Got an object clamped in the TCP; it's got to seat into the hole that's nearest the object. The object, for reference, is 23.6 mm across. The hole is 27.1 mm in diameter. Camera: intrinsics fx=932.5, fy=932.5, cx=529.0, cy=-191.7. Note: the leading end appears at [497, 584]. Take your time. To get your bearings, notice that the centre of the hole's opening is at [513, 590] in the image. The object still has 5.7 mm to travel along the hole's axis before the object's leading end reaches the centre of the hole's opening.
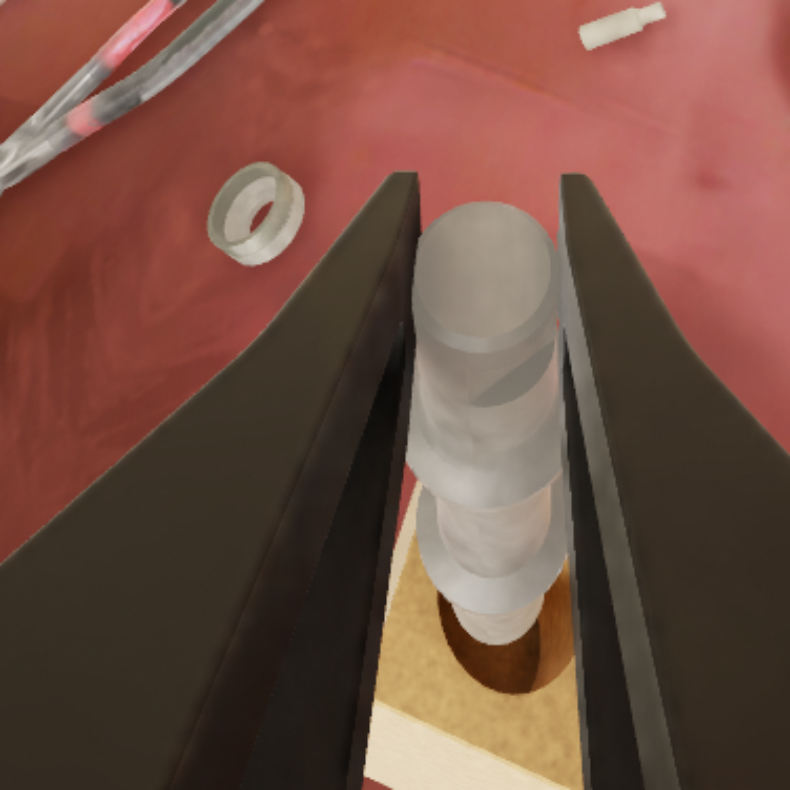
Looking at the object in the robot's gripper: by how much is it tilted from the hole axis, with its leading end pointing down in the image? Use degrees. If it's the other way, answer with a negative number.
+2
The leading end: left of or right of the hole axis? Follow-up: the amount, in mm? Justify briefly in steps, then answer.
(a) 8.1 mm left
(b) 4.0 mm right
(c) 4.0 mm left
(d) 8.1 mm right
Leading end at [497, 584], hole at [513, 590]
Gap along the axis ≈ 5.7 mm
Pushed straight in, it lands at [491, 593]
Its miss has a component of 22.2 px left
Scale that way ≈ 5.55 px/mm
Offset = 22.2 / 5.55 = 4.0 mm
Final answer: c
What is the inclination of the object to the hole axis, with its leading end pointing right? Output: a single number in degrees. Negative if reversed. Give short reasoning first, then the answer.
Leading end at [497, 584]
50 mm back along its center line: [492, 470]
If it were straight, that would be at [572, 484]
The difference has a component of 78.4 px left
At about 6.94 px/mm, that's 78.4 / 6.94 = 11.3 mm
Its rear end leans asin(11.3 / 50) = 13° that way, so its leading end points right
Final answer: +13
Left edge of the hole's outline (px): [437, 584]
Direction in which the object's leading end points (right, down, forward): [-0.01, 0.81, 0.59]
